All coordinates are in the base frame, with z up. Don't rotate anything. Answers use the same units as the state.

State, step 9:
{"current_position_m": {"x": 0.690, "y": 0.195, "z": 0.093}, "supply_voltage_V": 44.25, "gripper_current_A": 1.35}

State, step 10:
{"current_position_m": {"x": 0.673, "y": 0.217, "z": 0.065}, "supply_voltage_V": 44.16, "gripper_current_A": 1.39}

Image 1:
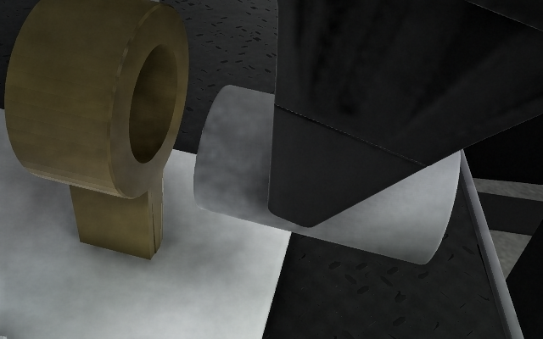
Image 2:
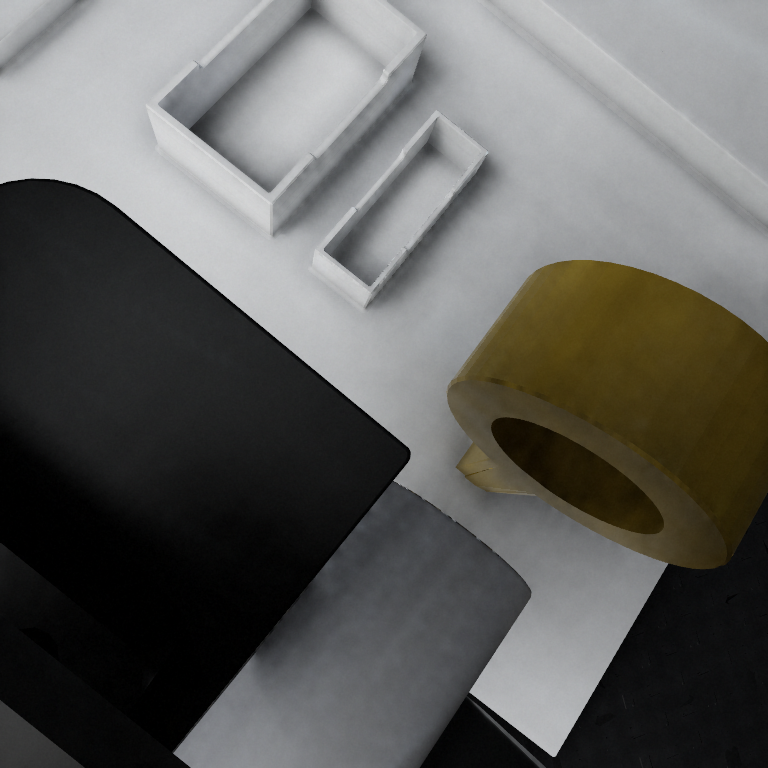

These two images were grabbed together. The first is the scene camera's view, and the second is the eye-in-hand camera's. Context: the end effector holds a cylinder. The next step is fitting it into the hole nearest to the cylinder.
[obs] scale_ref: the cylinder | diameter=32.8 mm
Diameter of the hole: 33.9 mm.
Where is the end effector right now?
{"x": 0.673, "y": 0.217, "z": 0.065}
